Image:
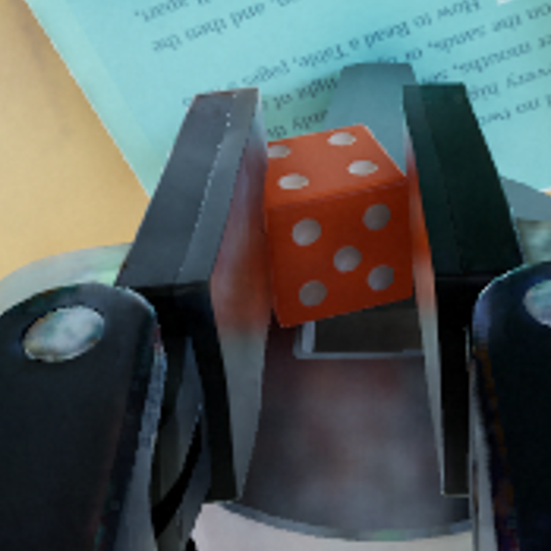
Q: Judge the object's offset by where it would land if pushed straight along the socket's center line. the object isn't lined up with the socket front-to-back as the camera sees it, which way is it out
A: back, away from the camera

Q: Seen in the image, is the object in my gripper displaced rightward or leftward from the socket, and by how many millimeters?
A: Leftward, 5 mm

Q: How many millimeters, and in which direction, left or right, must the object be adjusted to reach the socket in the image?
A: 5 mm, right

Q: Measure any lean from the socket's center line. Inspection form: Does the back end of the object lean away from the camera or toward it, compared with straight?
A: The back end leans 5° away from the camera.

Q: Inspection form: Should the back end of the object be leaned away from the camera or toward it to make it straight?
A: The back end should be leaned 5° toward the camera.

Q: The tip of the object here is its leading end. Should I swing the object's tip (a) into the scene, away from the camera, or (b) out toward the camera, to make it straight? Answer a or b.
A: a

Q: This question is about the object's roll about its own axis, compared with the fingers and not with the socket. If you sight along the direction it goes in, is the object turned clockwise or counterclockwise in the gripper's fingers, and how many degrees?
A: Counterclockwise, 17 degrees

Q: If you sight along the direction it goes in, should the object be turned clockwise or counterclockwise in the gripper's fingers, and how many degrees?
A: Clockwise, 17 degrees

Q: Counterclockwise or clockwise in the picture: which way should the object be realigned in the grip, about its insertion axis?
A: clockwise

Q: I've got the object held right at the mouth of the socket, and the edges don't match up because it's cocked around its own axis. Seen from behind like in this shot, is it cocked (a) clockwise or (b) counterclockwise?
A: b

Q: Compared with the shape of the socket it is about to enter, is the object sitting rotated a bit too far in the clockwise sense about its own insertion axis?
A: No

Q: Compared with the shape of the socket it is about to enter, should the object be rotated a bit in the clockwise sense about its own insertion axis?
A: Yes
